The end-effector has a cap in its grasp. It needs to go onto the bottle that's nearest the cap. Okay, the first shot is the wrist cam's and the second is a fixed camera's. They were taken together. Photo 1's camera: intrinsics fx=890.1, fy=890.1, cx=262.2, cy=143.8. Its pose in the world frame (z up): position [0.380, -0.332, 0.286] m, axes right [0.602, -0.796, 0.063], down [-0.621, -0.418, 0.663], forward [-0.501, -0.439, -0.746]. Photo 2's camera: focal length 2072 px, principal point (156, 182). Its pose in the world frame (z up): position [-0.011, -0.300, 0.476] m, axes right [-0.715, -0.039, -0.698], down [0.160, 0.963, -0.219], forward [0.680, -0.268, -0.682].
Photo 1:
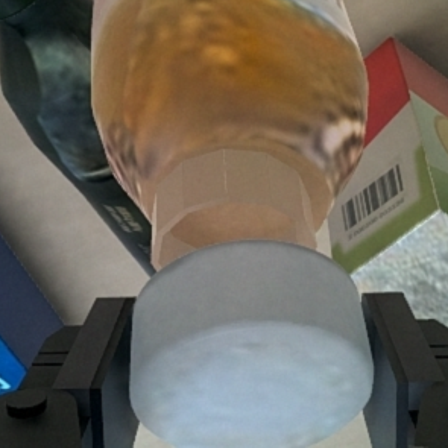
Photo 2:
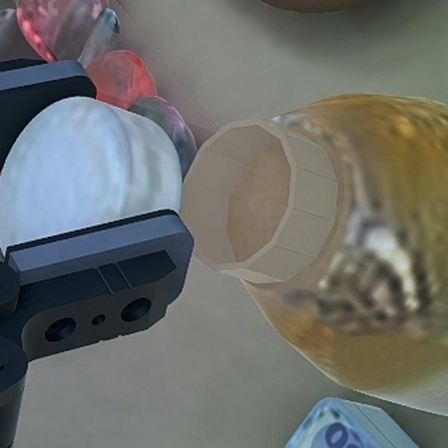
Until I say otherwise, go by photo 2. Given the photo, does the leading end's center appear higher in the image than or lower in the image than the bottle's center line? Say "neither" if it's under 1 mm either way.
Lower

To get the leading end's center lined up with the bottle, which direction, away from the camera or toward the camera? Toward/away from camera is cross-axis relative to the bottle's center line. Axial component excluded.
Toward

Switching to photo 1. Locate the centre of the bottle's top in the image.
(234, 255)

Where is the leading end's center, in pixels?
(246, 313)

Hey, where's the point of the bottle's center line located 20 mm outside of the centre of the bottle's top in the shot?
(238, 337)

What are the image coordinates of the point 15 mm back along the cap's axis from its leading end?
(252, 389)

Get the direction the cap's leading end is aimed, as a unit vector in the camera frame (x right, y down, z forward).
[-0.08, -0.67, 0.74]

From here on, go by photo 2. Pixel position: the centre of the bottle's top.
(235, 194)

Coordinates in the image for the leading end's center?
(115, 207)

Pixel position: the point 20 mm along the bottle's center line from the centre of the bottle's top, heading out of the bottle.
(169, 173)

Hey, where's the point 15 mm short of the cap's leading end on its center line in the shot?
(62, 190)

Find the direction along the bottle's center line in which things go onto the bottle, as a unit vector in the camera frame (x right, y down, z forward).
[0.70, 0.22, 0.68]

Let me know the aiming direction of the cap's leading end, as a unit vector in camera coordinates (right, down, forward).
[0.70, 0.23, 0.67]

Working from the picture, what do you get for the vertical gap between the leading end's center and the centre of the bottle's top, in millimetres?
24.3 mm

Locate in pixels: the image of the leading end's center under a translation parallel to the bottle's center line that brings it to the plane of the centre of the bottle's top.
(197, 231)

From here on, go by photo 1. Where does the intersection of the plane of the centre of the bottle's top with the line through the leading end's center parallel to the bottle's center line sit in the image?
(240, 211)

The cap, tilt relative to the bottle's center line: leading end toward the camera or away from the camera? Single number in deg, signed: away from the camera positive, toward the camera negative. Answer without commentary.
0

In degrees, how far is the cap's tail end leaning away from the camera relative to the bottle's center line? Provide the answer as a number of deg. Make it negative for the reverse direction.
0
